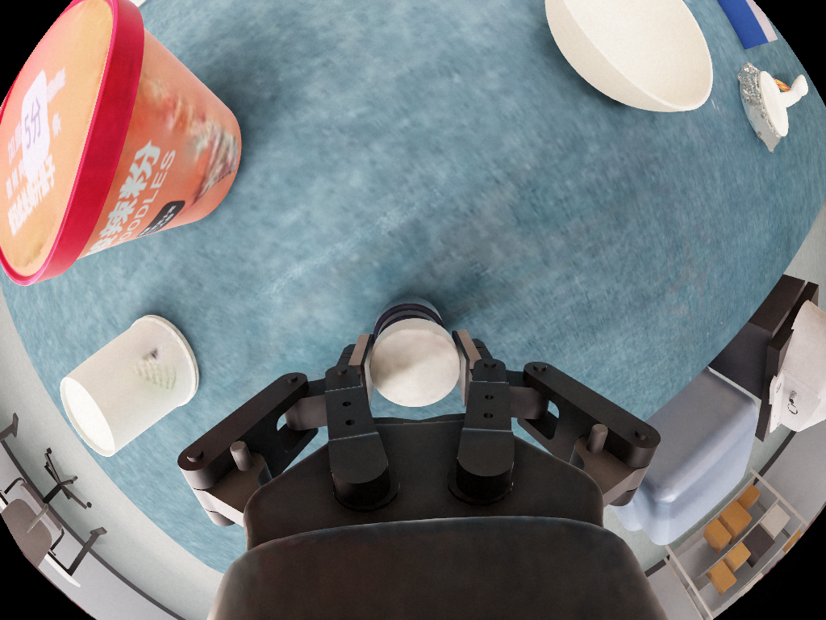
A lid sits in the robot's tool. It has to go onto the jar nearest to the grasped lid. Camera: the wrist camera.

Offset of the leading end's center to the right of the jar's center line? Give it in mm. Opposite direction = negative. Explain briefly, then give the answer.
Leading end at (414, 357), jar at (410, 348)
Gap along the axis ≈ 11.1 mm
Pushed straight on, it lands at (413, 348)
Its miss has a component of 3.1 px to the right
Scale that way ≈ 1.99 px/mm
Offset = 3.1 / 1.99 = 1.6 mm
Answer: 1.6
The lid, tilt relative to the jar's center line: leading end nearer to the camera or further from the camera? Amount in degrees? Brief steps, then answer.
If it were straight, the lid would be seen about 25° from end-on
It's seen about 28° from end-on
Its rear end leans 28 - 25 = 3° further from the camera, so its leading end points nearer to the camera
Answer: 3° nearer
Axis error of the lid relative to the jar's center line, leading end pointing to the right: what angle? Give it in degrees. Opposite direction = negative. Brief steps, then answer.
Leading end at (414, 357)
10 mm back along its center line: (415, 368)
If it were straight, that would be at (415, 366)
The difference has a component of 0.4 px to the left
At about 2.27 px/mm, that's 0.4 / 2.27 = 0.2 mm
Its rear end leans asin(0.2 / 10) = 1° that way, so its leading end points to the right
Answer: 1
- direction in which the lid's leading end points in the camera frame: [-0.03, -0.34, 0.94]
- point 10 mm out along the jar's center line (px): (411, 356)
